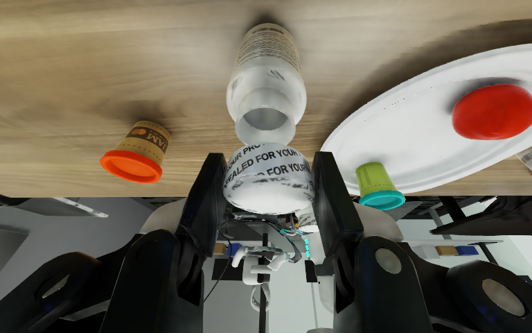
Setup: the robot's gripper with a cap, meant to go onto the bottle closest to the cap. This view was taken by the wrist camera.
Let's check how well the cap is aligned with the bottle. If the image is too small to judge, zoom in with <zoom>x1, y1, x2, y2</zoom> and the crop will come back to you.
<zoom>190, 70, 340, 220</zoom>
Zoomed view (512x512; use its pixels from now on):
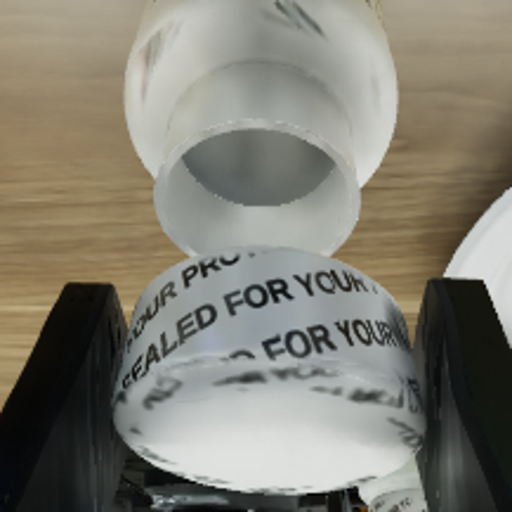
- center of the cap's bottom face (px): x=269, y=334
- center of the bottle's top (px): x=256, y=210
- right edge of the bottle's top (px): x=360, y=212
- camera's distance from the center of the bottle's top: 8.6 cm
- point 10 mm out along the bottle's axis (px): x=255, y=261
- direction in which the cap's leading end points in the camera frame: [0.04, -0.81, 0.59]
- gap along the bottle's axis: 17.4 mm
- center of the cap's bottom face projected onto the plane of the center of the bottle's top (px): x=270, y=243
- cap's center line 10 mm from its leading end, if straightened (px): x=268, y=397
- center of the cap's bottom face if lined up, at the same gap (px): x=253, y=303
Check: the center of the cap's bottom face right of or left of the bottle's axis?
right
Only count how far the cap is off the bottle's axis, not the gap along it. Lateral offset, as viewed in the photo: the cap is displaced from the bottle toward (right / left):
Right
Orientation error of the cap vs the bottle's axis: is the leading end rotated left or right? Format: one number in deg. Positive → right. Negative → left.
1
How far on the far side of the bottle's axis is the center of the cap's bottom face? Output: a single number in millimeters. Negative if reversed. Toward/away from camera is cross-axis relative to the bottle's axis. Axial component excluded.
7.0
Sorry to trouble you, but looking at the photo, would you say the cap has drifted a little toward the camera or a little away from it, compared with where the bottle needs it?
away
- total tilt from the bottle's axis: 2°
